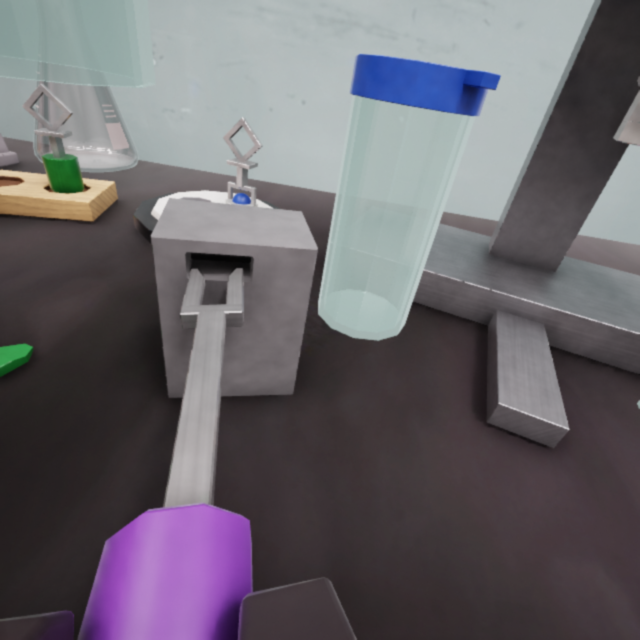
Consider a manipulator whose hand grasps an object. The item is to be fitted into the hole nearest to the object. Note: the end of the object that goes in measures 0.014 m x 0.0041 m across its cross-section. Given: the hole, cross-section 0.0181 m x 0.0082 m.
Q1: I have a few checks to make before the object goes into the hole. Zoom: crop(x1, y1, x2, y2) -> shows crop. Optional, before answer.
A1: crop(140, 200, 340, 400)
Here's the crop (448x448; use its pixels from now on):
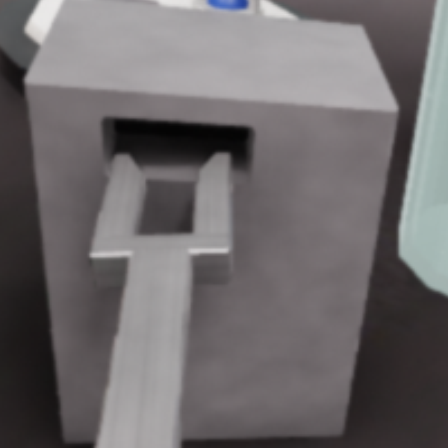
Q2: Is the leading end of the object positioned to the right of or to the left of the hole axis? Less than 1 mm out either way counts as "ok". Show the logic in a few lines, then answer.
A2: Leading end at (174, 167), hole at (179, 152)
Gap along the axis ≈ 0.7 mm
Pushed straight in, it lands at (174, 164)
Its miss has a component of 3.9 px to the left
Scale that way ≈ 8.31 px/mm
Offset = 3.9 / 8.31 = 0.5 mm
Answer: ok
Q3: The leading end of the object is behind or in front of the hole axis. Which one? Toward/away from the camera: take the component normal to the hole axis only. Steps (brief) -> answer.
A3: Leading end at (174, 167), hole at (179, 152)
Gap along the axis ≈ 0.7 mm
Pushed straight in, it lands at (174, 164)
Its miss has a component of 12.9 px away from the viewer
Scale that way ≈ 7.1 px/mm
Offset = 12.9 / 7.1 = 1.8 mm
Answer: behind
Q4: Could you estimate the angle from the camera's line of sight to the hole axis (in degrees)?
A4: 27
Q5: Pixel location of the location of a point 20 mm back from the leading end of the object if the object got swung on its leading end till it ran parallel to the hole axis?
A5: (166, 257)
